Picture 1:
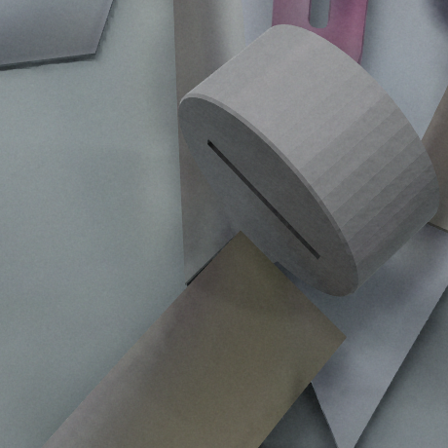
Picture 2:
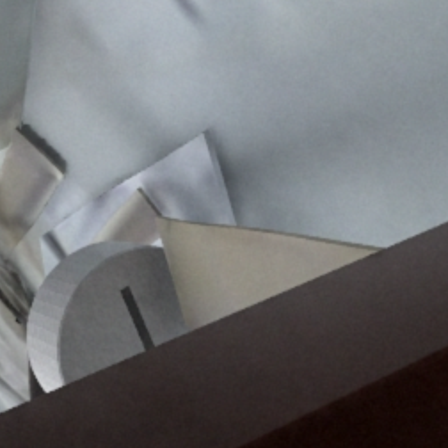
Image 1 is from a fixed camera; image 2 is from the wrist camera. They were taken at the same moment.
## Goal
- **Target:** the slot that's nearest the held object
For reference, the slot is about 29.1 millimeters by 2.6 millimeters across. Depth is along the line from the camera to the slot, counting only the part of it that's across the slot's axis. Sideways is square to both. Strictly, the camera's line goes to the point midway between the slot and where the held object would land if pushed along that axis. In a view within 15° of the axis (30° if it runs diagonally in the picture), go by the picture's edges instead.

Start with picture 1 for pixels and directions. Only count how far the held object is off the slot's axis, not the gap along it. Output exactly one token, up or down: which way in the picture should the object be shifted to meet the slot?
up
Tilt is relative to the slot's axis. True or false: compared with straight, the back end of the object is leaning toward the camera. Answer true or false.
true
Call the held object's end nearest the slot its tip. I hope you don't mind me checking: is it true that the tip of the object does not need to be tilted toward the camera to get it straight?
No
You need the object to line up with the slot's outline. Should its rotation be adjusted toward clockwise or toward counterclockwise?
It should be adjusted toward counterclockwise.
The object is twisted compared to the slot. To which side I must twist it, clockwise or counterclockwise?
Counterclockwise
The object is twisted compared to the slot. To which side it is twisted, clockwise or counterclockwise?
Clockwise
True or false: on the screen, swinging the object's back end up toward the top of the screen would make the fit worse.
False
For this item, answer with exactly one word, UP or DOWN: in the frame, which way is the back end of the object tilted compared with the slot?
DOWN
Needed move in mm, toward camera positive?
10.0 mm
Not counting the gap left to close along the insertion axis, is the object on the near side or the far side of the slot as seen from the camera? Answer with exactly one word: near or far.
far
